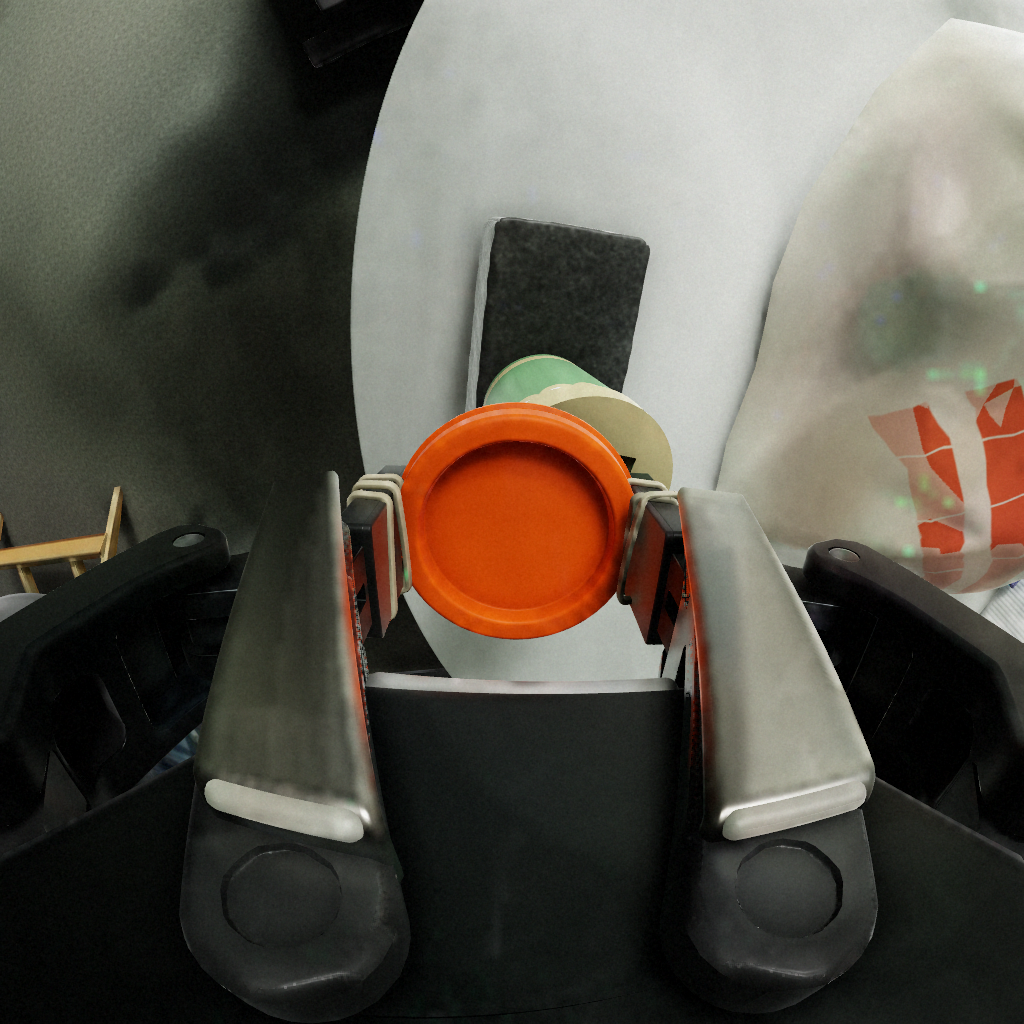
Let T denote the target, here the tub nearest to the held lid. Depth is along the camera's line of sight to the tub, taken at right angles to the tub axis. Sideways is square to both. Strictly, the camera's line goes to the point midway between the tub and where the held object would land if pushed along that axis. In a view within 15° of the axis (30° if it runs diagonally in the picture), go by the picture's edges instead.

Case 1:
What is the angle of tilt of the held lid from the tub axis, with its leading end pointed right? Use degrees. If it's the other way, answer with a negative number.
4
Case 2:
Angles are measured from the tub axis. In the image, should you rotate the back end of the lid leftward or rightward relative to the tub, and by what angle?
Rightward, 4°
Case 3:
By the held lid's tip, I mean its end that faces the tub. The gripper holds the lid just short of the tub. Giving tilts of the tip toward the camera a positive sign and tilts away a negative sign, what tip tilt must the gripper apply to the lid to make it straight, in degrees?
+16°
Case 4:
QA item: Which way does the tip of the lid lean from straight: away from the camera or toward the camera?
The tip leans 16° away from the camera.
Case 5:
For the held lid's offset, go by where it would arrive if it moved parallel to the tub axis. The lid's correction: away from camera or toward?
Away from the camera.
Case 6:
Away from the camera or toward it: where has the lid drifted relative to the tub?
Toward it
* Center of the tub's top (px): [584, 488]
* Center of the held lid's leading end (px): [516, 524]
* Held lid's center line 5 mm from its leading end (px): [516, 534]
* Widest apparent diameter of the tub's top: 194 px
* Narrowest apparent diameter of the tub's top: 159 px
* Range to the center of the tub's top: 11.9 cm
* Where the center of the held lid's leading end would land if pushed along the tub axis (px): [507, 494]
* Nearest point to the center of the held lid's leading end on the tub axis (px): [599, 517]
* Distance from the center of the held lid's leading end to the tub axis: 18.4 mm
